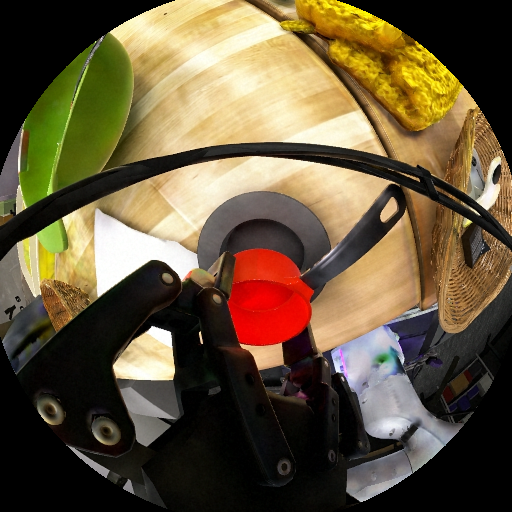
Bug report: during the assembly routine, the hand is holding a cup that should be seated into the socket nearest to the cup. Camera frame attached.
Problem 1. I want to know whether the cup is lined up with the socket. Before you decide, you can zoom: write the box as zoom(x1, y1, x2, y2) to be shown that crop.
zoom(150, 180, 350, 380)
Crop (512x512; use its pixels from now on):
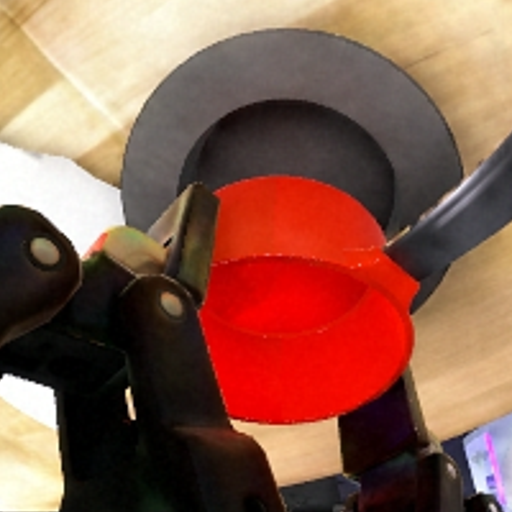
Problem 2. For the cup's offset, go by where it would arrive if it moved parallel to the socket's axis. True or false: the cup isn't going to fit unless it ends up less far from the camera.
True
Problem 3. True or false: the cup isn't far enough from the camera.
False
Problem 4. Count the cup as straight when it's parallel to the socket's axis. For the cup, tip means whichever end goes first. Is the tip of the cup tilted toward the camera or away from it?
toward
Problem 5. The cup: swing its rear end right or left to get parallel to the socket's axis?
Left
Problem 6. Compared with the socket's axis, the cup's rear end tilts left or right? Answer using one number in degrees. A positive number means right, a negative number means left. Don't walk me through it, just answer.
10.1
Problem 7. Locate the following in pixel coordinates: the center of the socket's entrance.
(286, 213)
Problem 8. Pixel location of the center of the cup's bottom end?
(279, 267)
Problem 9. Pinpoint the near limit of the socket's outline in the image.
(318, 103)
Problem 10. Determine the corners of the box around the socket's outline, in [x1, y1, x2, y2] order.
[177, 98, 401, 309]
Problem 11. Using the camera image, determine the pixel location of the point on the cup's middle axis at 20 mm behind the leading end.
(278, 321)
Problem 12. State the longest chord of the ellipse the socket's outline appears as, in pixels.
226
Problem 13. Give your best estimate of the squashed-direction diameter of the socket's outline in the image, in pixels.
209
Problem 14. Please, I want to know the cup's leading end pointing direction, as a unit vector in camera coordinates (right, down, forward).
[0.02, -0.54, 0.84]
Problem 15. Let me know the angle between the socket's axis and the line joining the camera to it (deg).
23.1
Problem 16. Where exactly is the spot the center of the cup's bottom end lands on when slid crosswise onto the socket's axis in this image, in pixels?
(282, 225)
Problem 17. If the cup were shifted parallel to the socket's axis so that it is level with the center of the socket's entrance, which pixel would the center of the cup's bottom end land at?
(283, 253)
